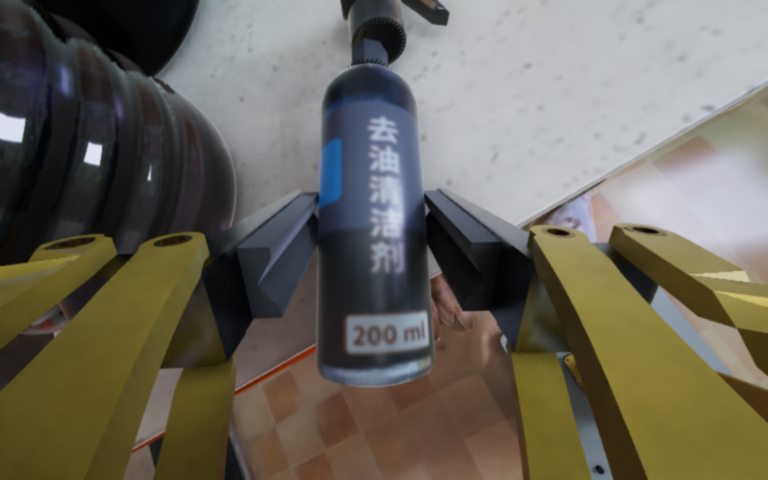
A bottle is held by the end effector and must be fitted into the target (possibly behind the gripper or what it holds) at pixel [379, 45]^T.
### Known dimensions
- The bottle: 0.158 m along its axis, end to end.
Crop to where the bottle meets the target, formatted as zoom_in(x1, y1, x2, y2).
zoom_in(310, 0, 500, 190)
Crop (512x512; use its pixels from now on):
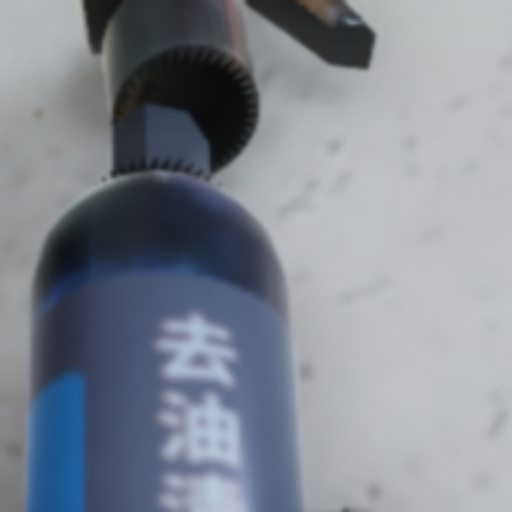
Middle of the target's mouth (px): [186, 121]
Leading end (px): [157, 152]
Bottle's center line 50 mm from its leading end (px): [162, 375]
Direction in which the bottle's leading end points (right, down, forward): [-0.03, -0.98, 0.20]
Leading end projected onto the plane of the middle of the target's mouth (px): [155, 138]
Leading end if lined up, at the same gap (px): [188, 135]
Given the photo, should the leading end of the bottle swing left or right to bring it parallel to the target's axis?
Left
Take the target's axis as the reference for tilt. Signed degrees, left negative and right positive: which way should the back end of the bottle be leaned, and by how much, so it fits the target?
+6°
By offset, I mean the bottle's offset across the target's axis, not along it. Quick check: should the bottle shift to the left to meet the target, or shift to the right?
It should shift to the right.
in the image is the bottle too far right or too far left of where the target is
too far left
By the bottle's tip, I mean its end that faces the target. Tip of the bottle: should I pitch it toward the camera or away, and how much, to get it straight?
Toward, 3°
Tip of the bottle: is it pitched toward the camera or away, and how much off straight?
Away, 3°
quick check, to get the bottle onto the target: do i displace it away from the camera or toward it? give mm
toward the camera, 2 mm
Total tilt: 7 deg
